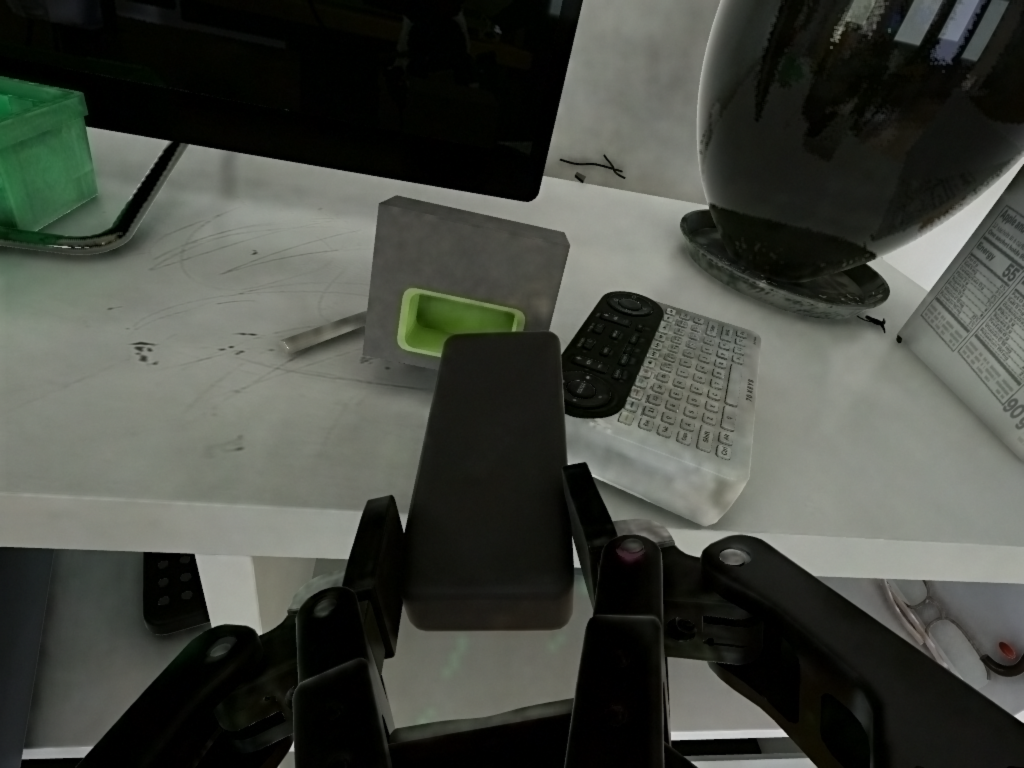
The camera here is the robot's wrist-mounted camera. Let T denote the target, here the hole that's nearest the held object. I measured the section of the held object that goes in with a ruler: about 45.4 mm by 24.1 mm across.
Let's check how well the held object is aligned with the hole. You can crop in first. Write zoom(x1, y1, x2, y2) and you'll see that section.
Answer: zoom(310, 150, 820, 660)
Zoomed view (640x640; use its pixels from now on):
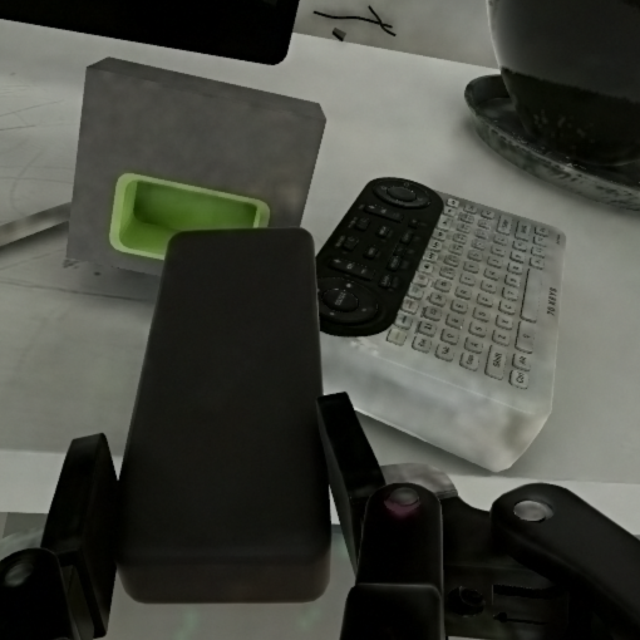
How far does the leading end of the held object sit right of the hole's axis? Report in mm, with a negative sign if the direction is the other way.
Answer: 19.3
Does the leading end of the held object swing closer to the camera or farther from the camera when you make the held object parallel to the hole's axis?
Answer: Farther
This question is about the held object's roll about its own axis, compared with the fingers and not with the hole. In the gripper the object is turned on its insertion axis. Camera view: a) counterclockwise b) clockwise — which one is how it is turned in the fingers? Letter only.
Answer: b
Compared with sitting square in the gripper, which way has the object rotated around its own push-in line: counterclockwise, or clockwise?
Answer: It has rotated clockwise, by 3.1 degrees.
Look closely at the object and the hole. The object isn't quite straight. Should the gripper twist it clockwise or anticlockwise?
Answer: clockwise
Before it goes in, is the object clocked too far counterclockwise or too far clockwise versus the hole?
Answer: counterclockwise
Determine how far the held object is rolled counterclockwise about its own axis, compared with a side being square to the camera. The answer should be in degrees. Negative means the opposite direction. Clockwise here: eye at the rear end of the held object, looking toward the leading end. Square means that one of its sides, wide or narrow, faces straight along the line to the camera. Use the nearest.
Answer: 7.0
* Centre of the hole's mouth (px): (189, 226)
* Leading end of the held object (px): (243, 253)
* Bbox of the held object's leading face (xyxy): [175, 223, 307, 281]
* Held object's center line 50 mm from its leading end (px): (235, 368)
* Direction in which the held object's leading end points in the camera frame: [0.03, -0.66, 0.75]
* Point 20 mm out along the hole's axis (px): (182, 246)
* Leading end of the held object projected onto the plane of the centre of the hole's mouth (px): (244, 236)
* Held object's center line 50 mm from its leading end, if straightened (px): (238, 322)
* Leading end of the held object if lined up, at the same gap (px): (183, 243)
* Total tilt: 17.1 degrees
